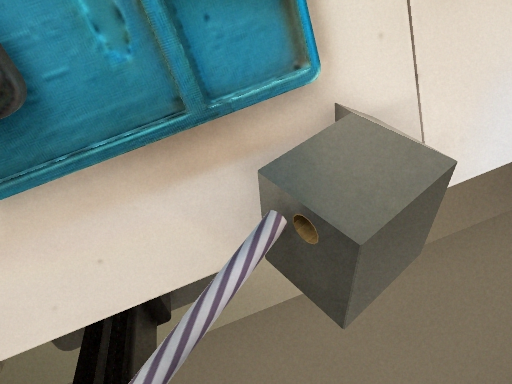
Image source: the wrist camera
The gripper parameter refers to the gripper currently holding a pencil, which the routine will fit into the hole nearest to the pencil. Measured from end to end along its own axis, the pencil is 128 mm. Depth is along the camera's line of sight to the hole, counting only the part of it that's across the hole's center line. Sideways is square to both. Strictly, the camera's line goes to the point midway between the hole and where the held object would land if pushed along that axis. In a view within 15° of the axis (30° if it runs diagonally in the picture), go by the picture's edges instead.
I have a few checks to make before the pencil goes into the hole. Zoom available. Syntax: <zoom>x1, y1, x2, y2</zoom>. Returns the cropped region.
<zoom>170, 170, 340, 340</zoom>
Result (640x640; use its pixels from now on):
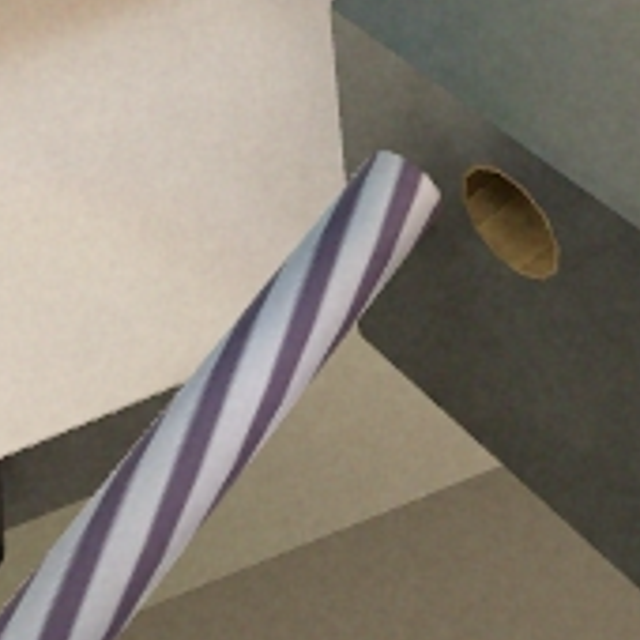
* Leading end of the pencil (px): (406, 180)
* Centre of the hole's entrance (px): (508, 222)
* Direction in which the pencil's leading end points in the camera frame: [0.58, -0.68, 0.45]
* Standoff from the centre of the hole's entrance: 3 mm
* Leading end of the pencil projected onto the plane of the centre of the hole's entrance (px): (431, 163)
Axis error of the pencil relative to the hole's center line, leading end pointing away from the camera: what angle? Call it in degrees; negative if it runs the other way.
0.2
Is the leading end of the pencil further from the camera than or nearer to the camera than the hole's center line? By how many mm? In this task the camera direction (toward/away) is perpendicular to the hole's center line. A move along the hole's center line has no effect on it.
5 mm further
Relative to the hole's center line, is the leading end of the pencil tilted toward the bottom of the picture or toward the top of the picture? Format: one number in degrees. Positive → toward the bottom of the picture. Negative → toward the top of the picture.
-14.7
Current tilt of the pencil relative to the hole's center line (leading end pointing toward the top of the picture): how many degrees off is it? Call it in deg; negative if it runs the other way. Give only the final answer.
14.7
